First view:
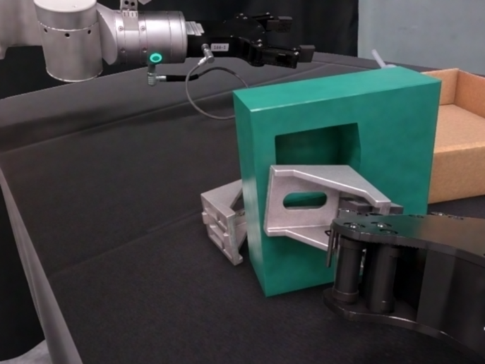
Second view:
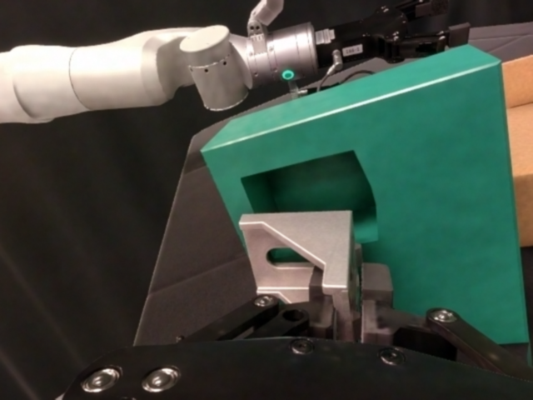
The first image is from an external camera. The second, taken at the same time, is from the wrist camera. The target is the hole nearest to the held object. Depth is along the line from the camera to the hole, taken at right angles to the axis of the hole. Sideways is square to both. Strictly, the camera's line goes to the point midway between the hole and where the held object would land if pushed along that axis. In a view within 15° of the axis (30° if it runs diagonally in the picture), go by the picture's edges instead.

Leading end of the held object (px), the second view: [304, 247]
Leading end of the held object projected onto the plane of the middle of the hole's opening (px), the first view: [304, 194]
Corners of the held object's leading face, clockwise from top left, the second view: [256, 240], [351, 237], [353, 255], [260, 257]
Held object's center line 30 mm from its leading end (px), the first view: [329, 226]
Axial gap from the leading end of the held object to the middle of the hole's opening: 0 mm
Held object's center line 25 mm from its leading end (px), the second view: [293, 294]
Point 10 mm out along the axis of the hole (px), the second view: [308, 223]
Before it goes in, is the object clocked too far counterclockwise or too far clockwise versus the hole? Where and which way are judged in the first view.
clockwise
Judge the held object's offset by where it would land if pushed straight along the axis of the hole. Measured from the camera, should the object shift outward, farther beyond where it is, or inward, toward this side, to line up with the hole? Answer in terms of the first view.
Inward
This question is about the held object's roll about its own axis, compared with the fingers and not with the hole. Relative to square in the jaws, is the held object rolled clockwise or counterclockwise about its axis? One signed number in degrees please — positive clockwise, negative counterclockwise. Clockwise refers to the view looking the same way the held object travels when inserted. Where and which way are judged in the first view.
-5
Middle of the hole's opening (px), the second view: [312, 208]
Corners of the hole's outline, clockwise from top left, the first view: [274, 135], [362, 120], [359, 188], [278, 204]
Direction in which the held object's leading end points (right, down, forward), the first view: [-0.22, -0.42, 0.88]
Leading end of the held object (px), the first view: [305, 195]
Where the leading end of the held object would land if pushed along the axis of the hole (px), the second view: [304, 247]
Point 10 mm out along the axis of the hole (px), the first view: [327, 172]
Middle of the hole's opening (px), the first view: [319, 163]
